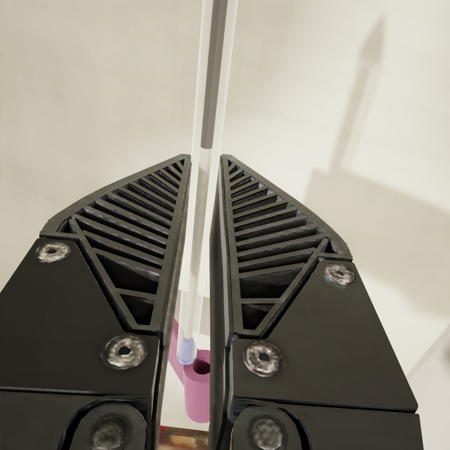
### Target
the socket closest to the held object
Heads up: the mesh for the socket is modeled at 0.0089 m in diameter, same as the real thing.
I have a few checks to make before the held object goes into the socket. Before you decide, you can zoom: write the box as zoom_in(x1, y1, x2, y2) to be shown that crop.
zoom_in(100, 290, 230, 420)
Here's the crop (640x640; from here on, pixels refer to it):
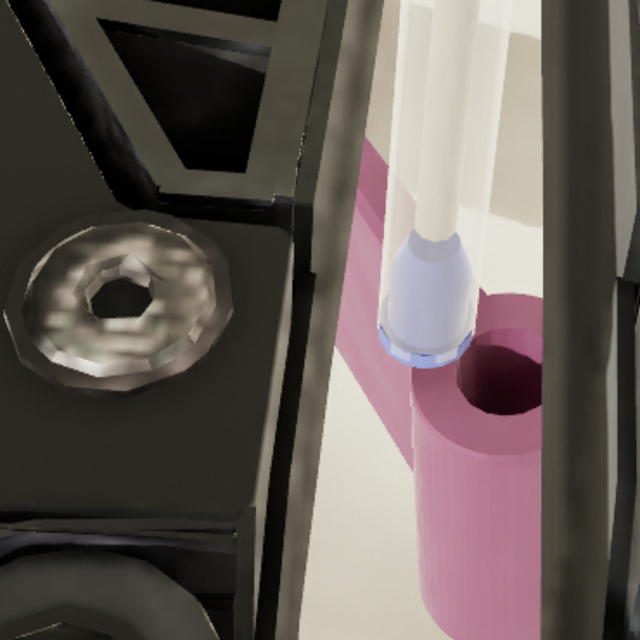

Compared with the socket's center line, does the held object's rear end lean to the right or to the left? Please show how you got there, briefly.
Leading end at (425, 335)
20 mm back along its center line: (442, 159)
If it were straight, that would be at (419, 158)
The difference has a component of 22.9 px to the right
At about 13.79 px/mm, that's 22.9 / 13.79 = 1.7 mm
Its rear end leans asin(1.7 / 20) = 5° that way, so its leading end points to the left
Answer: right

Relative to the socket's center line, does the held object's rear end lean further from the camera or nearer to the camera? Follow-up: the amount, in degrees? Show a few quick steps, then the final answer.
Leading end at (425, 335)
20 mm back along its center line: (442, 159)
If it were straight, that would be at (419, 158)
The difference has a component of 1.7 px nearer to the camera
At about 10.44 px/mm, that's 1.7 / 10.44 = 0.2 mm
Its rear end leans asin(0.2 / 20) = 1° that way, so its leading end points further from the camera
Answer: 1° nearer

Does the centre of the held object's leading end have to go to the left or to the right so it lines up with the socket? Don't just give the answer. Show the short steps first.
Leading end at (425, 335), socket at (507, 370)
Gap along the axis ≈ 13.7 mm
Pushed straight in, it lands at (428, 442)
Its miss has a component of 79.2 px to the left
Scale that way ≈ 11.91 px/mm
Offset = 79.2 / 11.91 = 6.6 mm
Answer: right

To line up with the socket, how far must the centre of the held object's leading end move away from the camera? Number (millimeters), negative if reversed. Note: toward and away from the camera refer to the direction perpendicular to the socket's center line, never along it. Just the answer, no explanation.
6.5

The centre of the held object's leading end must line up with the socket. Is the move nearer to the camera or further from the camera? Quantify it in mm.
6.5 mm further
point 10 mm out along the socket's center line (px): (507, 294)
